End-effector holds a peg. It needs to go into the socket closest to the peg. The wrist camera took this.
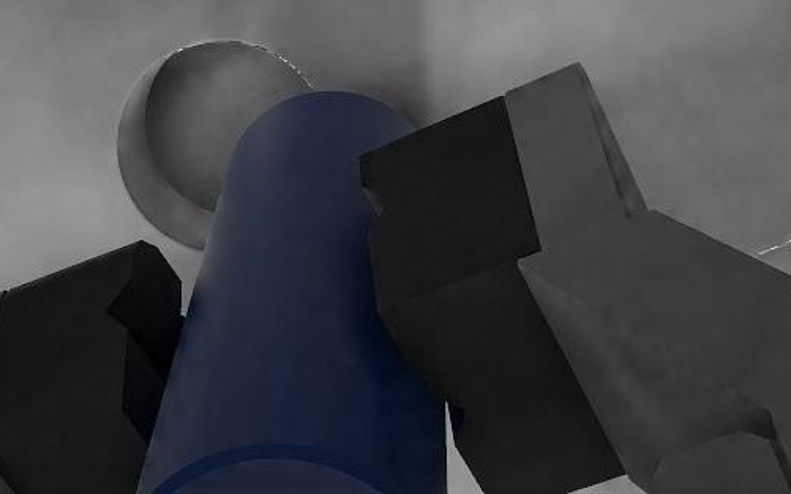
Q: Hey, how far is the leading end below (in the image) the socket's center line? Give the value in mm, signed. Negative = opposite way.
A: 2.2
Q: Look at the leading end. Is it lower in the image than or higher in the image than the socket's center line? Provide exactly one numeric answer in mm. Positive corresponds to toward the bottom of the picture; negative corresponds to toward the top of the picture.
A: 2.2
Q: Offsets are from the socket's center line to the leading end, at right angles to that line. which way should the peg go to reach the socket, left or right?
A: left
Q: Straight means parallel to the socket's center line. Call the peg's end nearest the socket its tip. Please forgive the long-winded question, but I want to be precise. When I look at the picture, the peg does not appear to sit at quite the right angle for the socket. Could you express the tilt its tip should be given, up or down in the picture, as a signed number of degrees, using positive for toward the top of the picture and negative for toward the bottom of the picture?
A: -13°
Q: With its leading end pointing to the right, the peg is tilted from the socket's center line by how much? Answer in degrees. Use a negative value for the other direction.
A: 0
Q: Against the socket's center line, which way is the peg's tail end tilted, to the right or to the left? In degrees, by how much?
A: 0 degrees
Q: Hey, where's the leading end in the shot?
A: (333, 189)
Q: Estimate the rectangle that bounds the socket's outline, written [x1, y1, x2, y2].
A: [118, 42, 329, 251]
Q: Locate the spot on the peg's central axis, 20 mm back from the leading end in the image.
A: (317, 314)
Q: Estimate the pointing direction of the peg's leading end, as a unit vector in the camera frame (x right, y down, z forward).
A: [0.06, -0.29, 0.95]
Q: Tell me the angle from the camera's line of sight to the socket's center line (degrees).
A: 11 degrees
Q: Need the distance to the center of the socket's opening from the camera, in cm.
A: 13.6 cm
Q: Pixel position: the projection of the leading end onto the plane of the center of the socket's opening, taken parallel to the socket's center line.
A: (336, 176)
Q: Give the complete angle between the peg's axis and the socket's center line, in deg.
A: 13 degrees
